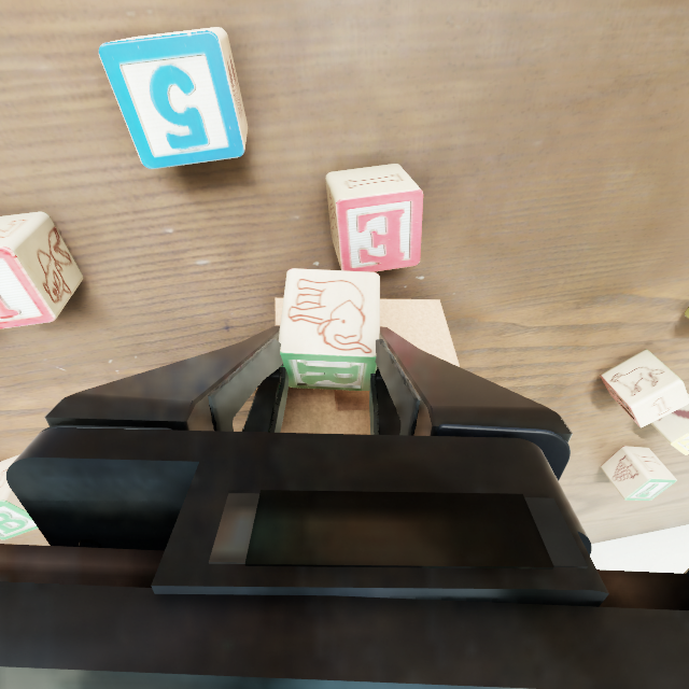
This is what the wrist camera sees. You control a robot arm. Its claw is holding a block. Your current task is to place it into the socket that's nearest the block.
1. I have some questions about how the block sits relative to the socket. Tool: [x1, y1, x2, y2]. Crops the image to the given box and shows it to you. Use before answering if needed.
[180, 220, 460, 500]
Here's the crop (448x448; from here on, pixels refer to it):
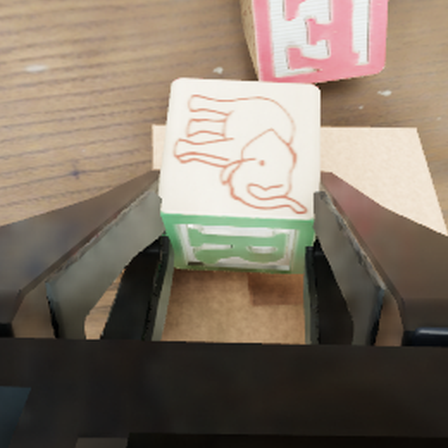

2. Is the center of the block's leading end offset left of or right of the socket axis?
Left

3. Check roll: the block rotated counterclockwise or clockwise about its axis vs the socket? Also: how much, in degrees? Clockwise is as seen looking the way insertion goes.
8° clockwise

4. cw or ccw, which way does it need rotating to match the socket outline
ccw
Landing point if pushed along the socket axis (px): (238, 232)
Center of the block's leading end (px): (243, 211)

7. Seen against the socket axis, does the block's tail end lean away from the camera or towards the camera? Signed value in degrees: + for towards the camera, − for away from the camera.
9

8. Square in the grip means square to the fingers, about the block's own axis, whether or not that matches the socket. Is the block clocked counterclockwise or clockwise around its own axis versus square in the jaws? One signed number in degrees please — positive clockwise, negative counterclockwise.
0
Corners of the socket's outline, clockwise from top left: (238, 192), (355, 191), (379, 300), (250, 306)
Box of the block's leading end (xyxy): [172, 151, 308, 276]
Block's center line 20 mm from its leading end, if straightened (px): (255, 160)

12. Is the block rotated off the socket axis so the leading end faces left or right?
Right
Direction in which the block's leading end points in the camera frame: [-0.02, 0.43, 0.90]
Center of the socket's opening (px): (306, 245)
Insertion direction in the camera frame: [-0.15, 0.54, 0.83]
